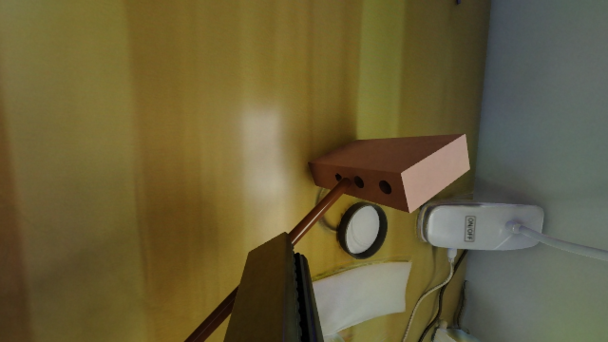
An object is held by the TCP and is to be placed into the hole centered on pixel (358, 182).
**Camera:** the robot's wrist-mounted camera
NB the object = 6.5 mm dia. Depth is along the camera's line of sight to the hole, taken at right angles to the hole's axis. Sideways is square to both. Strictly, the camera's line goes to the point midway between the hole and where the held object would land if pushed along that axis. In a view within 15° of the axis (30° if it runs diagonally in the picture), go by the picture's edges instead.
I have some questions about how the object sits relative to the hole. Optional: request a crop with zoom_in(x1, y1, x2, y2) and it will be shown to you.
zoom_in(290, 130, 390, 230)
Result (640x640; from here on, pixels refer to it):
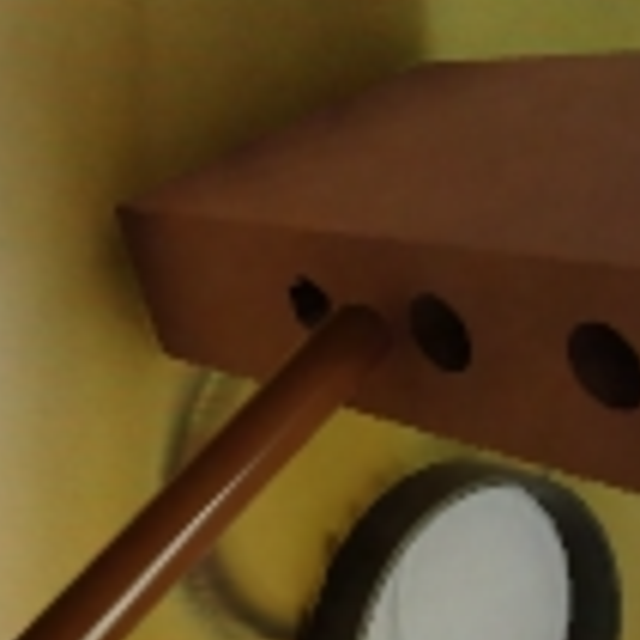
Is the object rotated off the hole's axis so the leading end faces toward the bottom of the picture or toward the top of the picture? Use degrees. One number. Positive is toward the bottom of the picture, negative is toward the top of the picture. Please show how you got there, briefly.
Leading end at (368, 323)
30 mm back along its center line: (159, 544)
If it were straight, that would be at (107, 469)
The difference has a component of 91.8 px toward the bottom of the picture
At about 11.91 px/mm, that's 91.8 / 11.91 = 7.7 mm
Its back end leans asin(7.7 / 30) = 15° that way, so its leading end points toward the top of the picture
So: -15
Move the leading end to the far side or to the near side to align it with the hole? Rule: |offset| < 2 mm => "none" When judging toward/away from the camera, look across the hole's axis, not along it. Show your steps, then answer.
Leading end at (368, 323), hole at (439, 333)
Gap along the axis ≈ 1.5 mm
Pushed straight in, it lands at (380, 317)
Its miss has a component of 41.9 px to the far side
Scale that way ≈ 6.08 px/mm
Offset = 41.9 / 6.08 = 6.9 mm
So: Near side
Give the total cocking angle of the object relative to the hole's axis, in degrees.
15°
